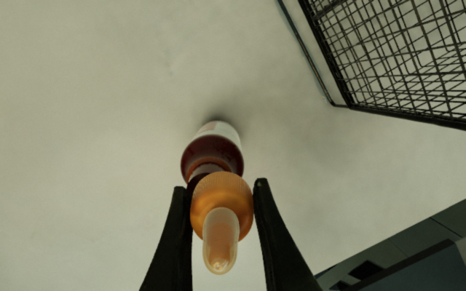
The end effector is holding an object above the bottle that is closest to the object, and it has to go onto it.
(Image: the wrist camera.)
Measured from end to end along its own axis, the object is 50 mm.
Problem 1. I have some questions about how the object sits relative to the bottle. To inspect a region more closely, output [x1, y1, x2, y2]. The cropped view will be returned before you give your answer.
[130, 120, 300, 290]
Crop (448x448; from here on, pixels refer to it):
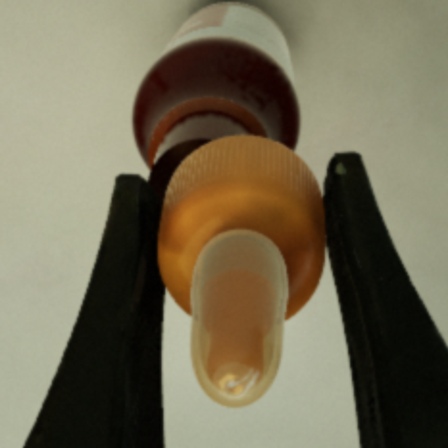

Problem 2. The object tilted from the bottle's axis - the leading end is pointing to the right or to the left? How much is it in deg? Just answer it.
0 deg

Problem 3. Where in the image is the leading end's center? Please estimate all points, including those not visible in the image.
x=244, y=208

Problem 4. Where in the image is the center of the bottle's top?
x=203, y=191

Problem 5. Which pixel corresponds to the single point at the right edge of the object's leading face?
x=321, y=217

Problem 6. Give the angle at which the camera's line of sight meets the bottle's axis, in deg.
25

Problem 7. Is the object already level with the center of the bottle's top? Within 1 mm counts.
No

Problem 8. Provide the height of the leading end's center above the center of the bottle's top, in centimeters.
0.7

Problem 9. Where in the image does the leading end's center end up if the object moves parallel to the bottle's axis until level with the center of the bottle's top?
x=244, y=193

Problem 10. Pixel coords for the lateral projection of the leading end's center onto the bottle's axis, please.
x=200, y=205

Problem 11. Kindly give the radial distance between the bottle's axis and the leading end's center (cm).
0.9
